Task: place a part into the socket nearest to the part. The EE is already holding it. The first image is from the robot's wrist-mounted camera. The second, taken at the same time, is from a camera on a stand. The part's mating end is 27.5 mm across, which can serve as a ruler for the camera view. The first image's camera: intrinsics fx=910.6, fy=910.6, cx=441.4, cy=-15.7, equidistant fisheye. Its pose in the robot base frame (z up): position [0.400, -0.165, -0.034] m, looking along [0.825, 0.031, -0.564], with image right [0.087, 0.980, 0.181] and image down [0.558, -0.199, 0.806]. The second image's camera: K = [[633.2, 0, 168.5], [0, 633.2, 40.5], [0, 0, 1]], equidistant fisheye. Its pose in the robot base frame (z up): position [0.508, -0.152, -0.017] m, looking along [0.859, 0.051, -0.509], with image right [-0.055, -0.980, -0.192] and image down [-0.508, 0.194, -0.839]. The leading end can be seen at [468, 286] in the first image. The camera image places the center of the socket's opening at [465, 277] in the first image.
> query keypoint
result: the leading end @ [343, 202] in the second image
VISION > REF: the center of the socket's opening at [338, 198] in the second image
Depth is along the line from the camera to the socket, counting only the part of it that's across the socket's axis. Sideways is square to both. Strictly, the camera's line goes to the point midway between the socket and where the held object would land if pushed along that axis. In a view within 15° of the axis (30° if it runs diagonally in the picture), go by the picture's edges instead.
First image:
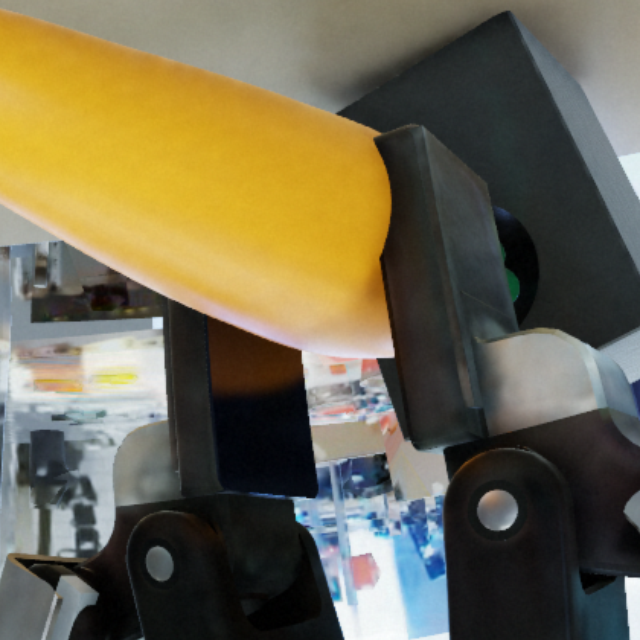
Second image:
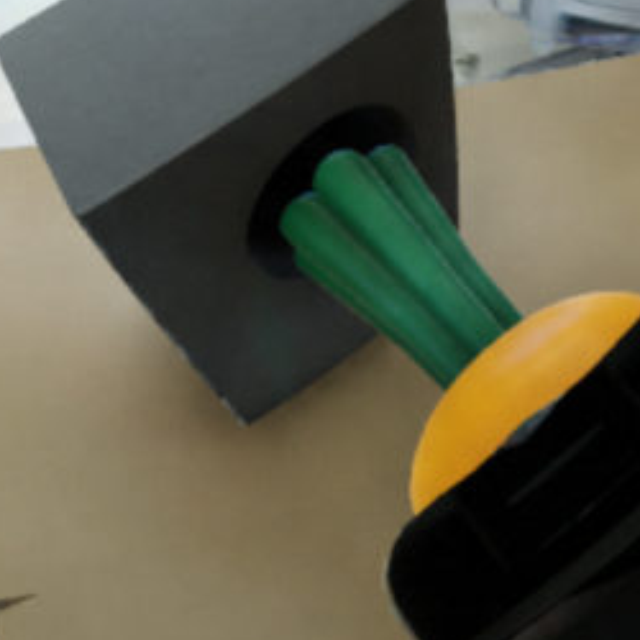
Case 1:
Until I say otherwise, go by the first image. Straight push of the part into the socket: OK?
No. Swing the part's rear end 8° to the far side, pivoting on its leading end. Move the part 1.4 mm toward the top of the picture and 3.0 mm to the far side. Then slide it straight in.
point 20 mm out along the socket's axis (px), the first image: [414, 257]
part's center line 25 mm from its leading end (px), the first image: [419, 269]
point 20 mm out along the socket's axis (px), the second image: [435, 288]
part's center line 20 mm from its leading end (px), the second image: [432, 299]
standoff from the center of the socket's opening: 3.2 mm
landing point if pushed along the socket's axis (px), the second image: [328, 189]
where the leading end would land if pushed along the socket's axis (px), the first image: [476, 289]
